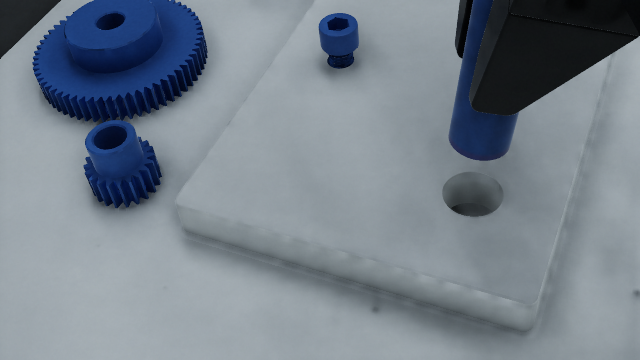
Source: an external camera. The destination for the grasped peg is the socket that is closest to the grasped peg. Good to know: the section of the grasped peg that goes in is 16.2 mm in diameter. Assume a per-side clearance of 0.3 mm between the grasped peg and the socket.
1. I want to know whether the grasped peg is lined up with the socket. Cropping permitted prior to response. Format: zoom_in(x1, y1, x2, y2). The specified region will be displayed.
zoom_in(390, 110, 550, 270)
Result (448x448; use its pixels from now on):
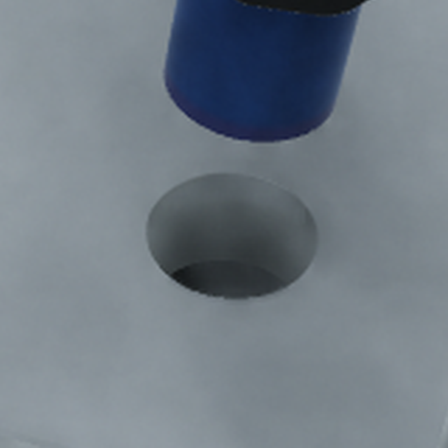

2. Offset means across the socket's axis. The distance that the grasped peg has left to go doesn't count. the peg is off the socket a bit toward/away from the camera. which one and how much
toward, 1.5 mm

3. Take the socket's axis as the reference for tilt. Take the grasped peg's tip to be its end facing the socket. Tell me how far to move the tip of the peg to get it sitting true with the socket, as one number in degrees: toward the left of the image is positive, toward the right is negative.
-6°

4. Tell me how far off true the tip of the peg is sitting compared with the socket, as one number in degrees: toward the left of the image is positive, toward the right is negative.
6°

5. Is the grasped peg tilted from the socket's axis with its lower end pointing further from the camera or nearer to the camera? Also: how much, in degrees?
2 deg nearer

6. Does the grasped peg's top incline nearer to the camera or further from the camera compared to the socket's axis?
further
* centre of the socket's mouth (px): [231, 233]
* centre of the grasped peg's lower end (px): [249, 85]
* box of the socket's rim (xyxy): [147, 172, 317, 297]
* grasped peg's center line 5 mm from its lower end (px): [258, 45]
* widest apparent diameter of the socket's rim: 171 px
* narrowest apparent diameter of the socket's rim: 125 px
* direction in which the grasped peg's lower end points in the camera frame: [-0.02, 0.70, 0.72]
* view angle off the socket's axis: 42 deg

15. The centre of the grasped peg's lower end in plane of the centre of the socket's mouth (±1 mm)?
no
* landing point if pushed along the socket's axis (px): [236, 244]
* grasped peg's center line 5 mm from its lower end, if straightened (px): [252, 46]
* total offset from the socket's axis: 1.6 mm
